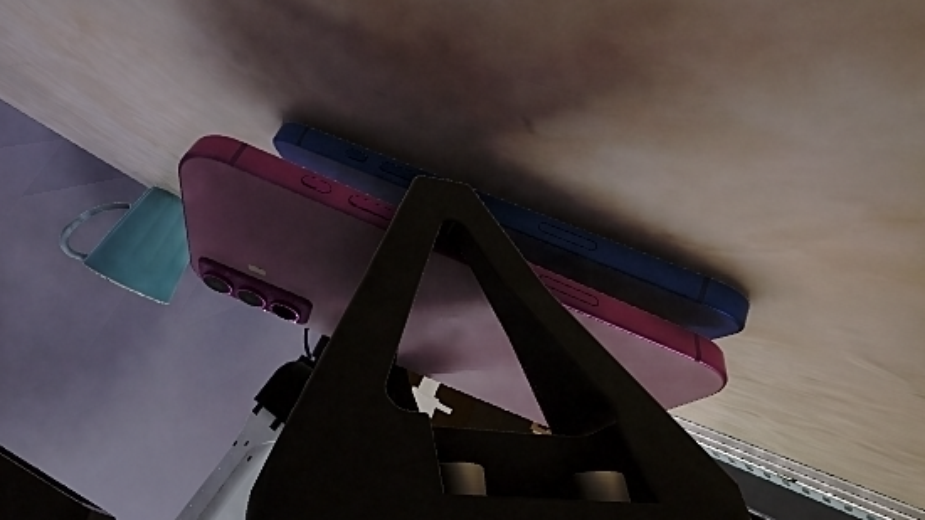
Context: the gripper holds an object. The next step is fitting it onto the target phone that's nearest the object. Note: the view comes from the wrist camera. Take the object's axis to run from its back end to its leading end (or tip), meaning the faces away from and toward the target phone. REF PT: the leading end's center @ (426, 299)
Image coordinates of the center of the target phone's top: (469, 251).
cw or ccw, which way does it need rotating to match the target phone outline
ccw
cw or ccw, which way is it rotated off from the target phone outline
cw
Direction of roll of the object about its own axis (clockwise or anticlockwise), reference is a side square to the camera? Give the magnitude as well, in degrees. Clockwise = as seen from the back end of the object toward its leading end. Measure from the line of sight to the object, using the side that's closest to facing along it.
clockwise, 11 degrees
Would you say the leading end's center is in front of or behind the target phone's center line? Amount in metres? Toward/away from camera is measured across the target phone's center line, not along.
in front, 0.018 m
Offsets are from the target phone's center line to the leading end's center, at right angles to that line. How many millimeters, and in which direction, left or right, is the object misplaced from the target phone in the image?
6 mm, left
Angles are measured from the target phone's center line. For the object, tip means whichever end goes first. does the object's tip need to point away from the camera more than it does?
no
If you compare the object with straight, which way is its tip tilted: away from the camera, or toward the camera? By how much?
Away from the camera, 22 degrees
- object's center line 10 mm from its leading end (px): (418, 328)
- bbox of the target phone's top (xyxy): [258, 128, 766, 356]
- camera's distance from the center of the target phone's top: 16.8 cm
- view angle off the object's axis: 59 degrees
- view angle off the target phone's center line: 74 degrees
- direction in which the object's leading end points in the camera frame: [0.29, -0.73, 0.62]
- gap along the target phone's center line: 0.025 m
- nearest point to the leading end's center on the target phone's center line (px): (440, 315)
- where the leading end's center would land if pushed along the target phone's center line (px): (459, 229)
